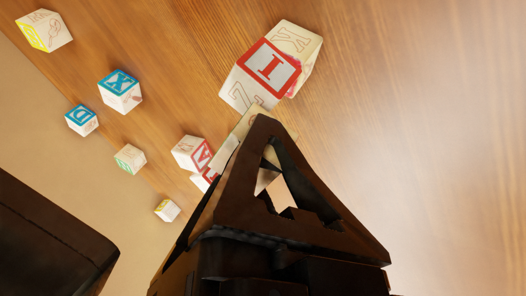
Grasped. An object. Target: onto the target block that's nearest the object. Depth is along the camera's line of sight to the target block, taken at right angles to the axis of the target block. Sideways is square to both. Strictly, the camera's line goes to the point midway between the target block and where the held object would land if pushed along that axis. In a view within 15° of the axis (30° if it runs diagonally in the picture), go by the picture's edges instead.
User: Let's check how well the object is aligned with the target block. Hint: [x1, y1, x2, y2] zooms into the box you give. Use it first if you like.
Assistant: [130, 0, 320, 190]
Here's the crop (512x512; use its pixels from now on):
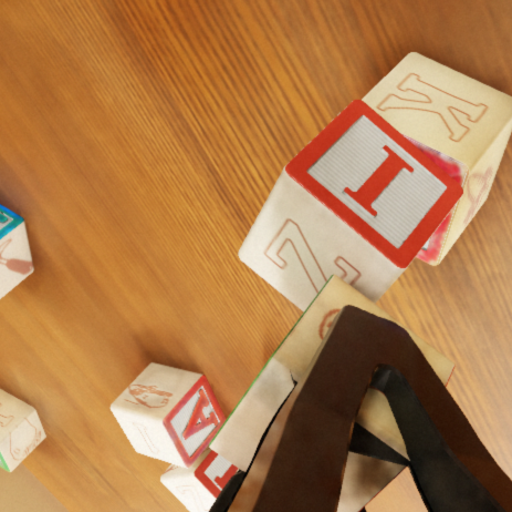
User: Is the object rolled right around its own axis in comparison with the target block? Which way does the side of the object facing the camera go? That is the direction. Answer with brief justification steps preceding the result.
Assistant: Across its leading end, its midline runs from (301, 318) to (417, 403)
Matched to the target block, that would run from (302, 316) to (416, 404)
So it's rolled about 2° left
Answer: no
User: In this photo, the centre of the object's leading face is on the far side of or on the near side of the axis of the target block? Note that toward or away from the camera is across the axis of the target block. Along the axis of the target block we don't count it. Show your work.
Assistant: Leading end at (359, 361), target block at (313, 263)
Gap along the axis ≈ 6.1 mm
Pushed straight on, it lands at (373, 342)
Its miss has a component of 22.8 px to the far side
Scale that way ≈ 3.03 px/mm
Offset = 22.8 / 3.03 = 7.5 mm
Answer: far side
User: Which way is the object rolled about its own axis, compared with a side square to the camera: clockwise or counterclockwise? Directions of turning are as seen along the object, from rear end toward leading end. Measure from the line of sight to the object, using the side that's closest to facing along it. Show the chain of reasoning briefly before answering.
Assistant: Across its leading end, its midline runs from (301, 318) to (417, 403)
Square to the camera, that would run from (297, 323) to (421, 398)
So it's rolled about 7° clockwise
Answer: clockwise
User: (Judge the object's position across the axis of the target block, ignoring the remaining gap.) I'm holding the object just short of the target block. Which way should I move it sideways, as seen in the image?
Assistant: Left.
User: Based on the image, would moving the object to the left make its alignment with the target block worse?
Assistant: No
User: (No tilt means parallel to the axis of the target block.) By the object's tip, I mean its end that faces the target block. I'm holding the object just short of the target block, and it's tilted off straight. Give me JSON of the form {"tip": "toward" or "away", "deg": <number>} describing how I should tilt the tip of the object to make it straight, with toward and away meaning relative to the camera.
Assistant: {"tip": "toward", "deg": 14}
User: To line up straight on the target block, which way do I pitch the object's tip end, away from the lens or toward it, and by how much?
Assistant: Toward the lens, 14°
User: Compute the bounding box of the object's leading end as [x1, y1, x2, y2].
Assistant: [270, 269, 458, 440]
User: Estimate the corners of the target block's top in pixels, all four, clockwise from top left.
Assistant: (282, 168), (404, 270), (339, 343), (234, 257)
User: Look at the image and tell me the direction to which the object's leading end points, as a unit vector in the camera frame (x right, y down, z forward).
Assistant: [0.33, -0.59, 0.74]
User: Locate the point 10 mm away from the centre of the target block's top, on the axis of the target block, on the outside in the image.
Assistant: (287, 293)
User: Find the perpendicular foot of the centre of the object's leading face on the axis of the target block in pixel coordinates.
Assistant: (297, 281)
